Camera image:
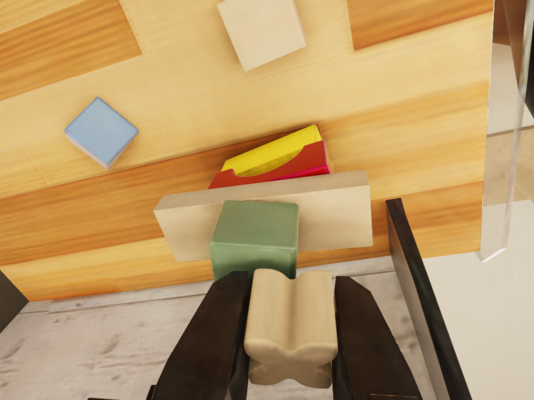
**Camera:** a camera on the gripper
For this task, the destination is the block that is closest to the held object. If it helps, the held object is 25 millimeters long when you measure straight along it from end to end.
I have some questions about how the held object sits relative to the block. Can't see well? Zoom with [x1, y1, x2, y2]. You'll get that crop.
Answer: [200, 140, 460, 400]
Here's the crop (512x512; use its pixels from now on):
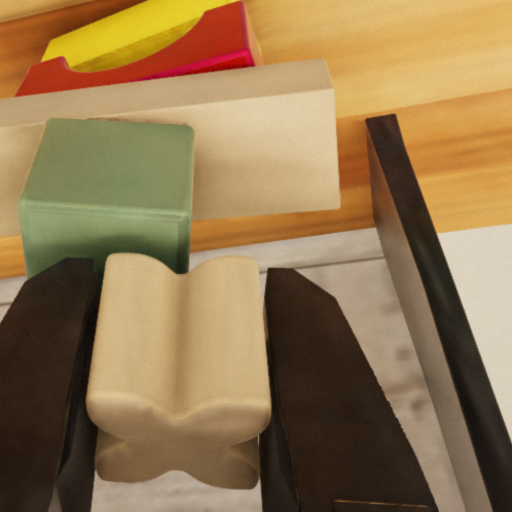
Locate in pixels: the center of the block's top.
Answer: [104, 275]
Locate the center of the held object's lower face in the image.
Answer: [180, 299]
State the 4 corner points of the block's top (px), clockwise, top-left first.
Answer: [15, 205], [191, 216], [184, 336], [31, 324]
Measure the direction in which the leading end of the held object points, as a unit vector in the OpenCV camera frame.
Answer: [0.08, -0.60, 0.79]
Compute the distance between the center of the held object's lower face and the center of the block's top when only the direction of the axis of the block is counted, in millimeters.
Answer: 3.0
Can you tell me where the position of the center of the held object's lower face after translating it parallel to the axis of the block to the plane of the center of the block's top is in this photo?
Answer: [181, 286]
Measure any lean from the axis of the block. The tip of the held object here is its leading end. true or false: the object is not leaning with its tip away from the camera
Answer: true
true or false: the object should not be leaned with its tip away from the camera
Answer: false
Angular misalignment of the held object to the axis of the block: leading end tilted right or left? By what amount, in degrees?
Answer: 1° left
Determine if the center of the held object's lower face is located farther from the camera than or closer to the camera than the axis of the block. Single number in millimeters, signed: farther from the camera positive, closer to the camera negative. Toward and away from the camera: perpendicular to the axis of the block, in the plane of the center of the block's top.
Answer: 0.3
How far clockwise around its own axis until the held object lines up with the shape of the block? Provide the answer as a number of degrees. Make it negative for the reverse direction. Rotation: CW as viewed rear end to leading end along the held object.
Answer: 1
